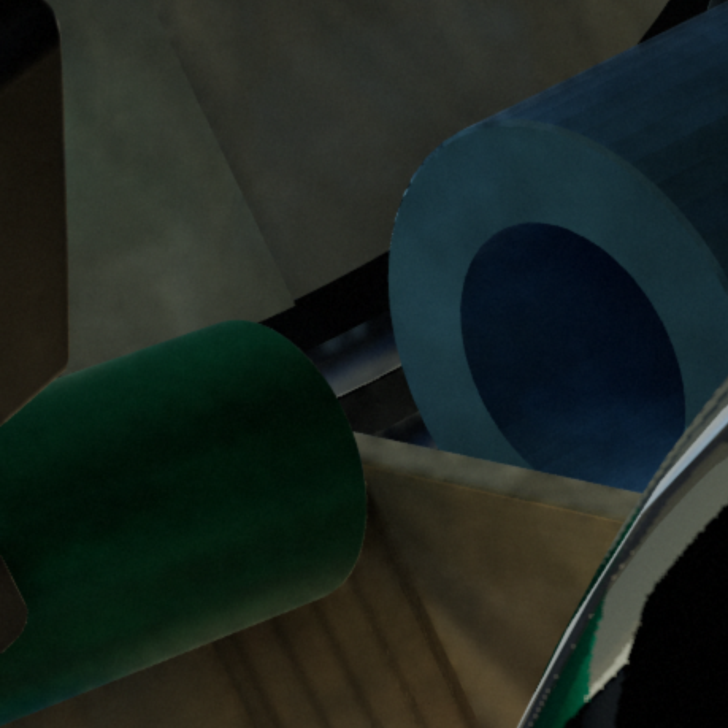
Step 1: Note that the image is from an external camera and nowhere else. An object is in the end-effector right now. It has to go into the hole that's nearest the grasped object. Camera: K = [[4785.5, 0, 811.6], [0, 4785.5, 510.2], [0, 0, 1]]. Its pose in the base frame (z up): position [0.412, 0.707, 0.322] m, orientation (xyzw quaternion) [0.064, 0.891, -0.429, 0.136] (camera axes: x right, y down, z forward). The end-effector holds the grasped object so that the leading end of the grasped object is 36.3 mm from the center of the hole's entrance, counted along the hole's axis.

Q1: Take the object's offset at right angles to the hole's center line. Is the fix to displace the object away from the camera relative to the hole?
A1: No

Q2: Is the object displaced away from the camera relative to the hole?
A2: Yes

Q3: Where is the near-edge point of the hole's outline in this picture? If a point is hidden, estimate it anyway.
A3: (659, 316)

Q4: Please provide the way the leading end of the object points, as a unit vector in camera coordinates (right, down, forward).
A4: [0.70, -0.29, 0.65]

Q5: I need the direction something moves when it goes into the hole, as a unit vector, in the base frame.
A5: [-0.57, -0.77, -0.30]

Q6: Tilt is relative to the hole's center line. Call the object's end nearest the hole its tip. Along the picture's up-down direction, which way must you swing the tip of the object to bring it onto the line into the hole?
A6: Upward

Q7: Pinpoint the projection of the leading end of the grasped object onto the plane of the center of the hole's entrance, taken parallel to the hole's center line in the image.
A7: (534, 319)

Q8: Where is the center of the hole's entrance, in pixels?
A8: (571, 364)

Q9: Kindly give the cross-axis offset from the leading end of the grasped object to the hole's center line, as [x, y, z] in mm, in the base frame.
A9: [-2.6, 3.4, -3.8]

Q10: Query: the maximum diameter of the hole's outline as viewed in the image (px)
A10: 300 px

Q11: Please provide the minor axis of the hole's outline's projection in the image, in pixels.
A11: 195 px

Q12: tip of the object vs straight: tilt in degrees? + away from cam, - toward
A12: -1.6°

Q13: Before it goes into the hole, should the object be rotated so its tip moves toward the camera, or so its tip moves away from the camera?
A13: It should be rotated so its tip moves away from the camera.

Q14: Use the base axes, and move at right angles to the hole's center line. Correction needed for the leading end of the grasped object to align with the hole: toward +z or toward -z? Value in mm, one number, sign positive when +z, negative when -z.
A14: -3.8

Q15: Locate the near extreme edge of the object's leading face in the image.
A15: (350, 416)

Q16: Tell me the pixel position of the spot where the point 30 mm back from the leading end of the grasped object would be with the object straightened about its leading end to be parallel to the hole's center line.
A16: (37, 585)

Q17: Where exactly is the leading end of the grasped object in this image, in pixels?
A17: (274, 458)

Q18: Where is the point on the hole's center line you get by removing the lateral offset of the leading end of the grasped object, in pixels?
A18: (312, 505)

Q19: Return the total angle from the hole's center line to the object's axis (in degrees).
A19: 6.6°
